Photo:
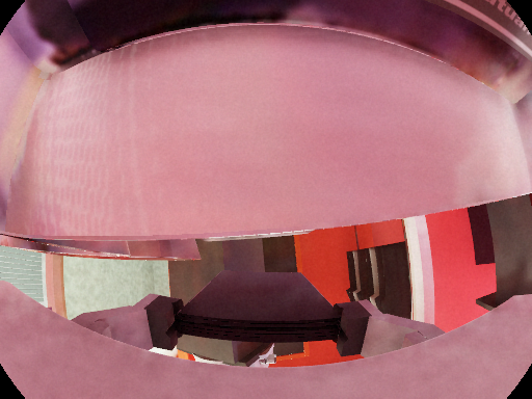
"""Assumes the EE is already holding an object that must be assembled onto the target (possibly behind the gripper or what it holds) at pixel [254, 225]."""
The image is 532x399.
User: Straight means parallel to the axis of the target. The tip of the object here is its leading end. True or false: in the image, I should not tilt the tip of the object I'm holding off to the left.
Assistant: False
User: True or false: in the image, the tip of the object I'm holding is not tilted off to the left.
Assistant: True
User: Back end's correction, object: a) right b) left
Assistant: a
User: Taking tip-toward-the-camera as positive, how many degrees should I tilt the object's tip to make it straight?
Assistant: -8.2 degrees
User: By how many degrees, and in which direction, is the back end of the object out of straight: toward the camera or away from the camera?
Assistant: 8.2°, away from the camera
